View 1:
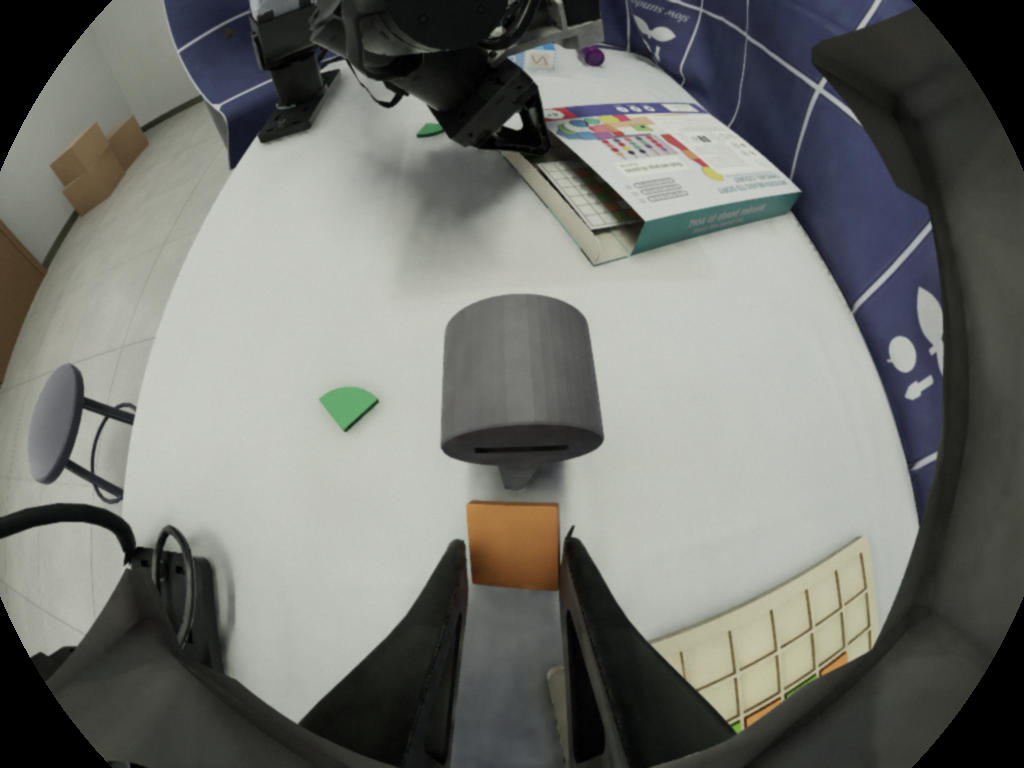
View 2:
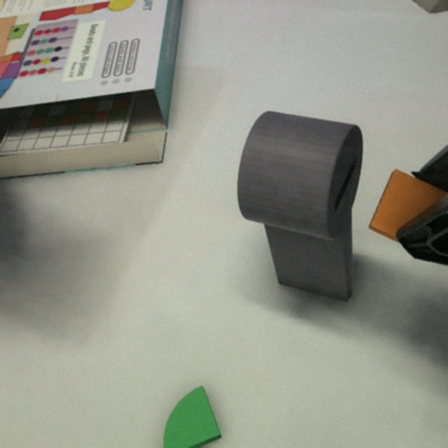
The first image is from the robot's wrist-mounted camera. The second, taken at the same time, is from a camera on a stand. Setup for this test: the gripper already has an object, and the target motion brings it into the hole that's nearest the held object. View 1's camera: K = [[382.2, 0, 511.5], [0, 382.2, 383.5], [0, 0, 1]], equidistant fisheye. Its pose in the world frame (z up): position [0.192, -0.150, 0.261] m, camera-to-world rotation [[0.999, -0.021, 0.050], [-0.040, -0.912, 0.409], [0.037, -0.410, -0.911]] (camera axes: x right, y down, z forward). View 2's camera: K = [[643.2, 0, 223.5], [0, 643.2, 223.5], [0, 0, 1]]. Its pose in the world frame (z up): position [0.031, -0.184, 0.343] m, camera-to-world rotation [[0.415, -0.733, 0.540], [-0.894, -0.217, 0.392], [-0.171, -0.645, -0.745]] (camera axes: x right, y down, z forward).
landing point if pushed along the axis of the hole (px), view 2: (343, 190)
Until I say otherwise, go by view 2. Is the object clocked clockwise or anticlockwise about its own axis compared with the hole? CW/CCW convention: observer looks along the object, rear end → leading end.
anticlockwise
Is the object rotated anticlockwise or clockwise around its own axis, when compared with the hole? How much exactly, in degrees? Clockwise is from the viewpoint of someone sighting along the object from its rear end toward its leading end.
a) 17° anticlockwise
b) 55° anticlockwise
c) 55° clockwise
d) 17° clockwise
a
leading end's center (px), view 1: (511, 503)
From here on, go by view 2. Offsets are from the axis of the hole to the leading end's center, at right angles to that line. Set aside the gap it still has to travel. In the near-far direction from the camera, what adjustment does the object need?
Move it farther from the camera.
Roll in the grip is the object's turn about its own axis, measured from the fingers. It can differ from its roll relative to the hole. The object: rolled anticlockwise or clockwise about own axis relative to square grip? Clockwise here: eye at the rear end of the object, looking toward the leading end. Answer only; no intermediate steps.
anticlockwise
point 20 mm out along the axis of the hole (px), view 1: (526, 519)
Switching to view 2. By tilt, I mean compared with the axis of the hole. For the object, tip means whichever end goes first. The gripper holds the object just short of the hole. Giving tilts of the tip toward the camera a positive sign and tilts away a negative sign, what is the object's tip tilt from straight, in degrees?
+18°
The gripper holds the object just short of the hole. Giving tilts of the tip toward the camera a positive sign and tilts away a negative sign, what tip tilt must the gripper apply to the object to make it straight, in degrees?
-18°
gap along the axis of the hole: 15.3 mm
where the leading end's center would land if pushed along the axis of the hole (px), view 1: (509, 450)
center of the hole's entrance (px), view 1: (522, 449)
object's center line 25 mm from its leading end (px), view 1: (515, 583)
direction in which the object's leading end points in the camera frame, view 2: [-0.90, -0.43, 0.07]
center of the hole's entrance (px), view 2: (345, 183)
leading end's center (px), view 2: (381, 198)
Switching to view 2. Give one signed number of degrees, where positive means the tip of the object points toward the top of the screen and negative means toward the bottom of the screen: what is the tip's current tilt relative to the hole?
14
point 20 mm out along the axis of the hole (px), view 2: (396, 193)
